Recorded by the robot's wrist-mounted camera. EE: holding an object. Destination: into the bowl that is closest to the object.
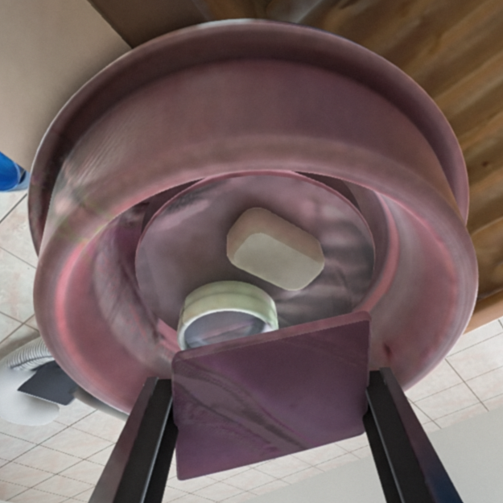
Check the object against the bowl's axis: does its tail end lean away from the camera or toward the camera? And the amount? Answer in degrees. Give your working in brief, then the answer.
If it were straight, the object would be seen about 61° from end-on
It's seen about 50° from end-on
Its tail end leans 61 - 50 = 11° toward the camera, so its leading end points away from the camera
Answer: Toward, 11°
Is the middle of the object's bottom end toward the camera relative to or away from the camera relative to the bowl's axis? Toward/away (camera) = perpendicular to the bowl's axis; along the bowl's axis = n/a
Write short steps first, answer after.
Leading end at (264, 395), bowl at (262, 344)
Gap along the axis ≈ 10.1 mm
Pushed straight in, it lands at (262, 373)
Its miss has a component of 29.0 px away from the camera
Scale that way ≈ 1.43 px/mm
Offset = 29.0 / 1.43 = 20.3 mm
Answer: Away
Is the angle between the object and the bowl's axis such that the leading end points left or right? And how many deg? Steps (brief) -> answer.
Leading end at (264, 395)
10 mm back along its center line: (265, 417)
If it were straight, that would be at (266, 420)
The difference has a component of 1.2 px left
At about 2.6 px/mm, that's 1.2 / 2.6 = 0.5 mm
Its tail end leans asin(0.5 / 10) = 3° that way, so its leading end points right
Answer: Right, 3°
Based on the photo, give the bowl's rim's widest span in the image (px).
394 px
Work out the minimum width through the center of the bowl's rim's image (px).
259 px
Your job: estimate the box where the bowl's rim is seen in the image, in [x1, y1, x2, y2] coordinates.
[58, 170, 451, 432]
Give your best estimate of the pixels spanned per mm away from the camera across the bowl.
1.6
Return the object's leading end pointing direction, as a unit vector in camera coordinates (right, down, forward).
[-0.01, -0.45, 0.89]
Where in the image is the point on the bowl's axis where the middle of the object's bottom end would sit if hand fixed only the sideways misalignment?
(264, 367)
